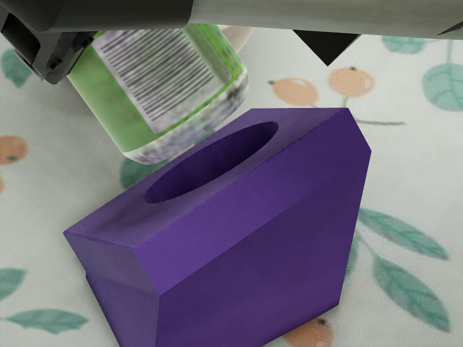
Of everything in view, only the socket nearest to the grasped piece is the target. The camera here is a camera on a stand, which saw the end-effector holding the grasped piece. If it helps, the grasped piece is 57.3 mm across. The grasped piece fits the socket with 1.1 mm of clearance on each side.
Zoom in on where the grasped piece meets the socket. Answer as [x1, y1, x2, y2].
[70, 0, 350, 280]
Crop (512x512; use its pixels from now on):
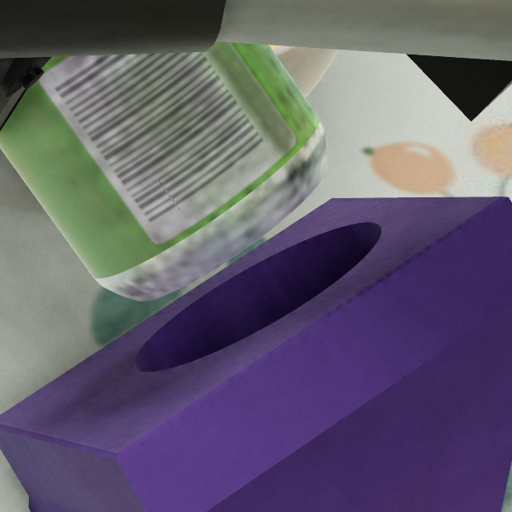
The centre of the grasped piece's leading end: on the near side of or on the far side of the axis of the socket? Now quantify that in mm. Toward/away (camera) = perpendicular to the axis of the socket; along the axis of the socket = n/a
near side, 2.1 mm
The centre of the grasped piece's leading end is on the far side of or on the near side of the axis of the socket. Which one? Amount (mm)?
near side, 2.1 mm
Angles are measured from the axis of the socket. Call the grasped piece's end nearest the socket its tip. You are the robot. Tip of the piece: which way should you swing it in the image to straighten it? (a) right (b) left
b
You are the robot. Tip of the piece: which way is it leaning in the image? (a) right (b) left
a
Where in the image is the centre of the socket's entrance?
(257, 295)
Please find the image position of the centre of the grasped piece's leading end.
(231, 232)
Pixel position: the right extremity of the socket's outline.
(380, 225)
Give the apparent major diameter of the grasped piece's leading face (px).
241 px
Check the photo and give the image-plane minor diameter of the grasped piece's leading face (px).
44 px
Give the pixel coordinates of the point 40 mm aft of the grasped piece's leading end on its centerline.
(120, 75)
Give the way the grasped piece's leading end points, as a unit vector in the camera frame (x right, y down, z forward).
[0.56, 0.80, 0.22]
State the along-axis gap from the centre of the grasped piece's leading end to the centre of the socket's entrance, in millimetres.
14.9 mm
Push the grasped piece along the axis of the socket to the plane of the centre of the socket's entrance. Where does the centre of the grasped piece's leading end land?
(265, 293)
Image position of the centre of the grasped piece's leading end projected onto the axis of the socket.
(222, 235)
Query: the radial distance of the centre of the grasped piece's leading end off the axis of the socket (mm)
2.8 mm
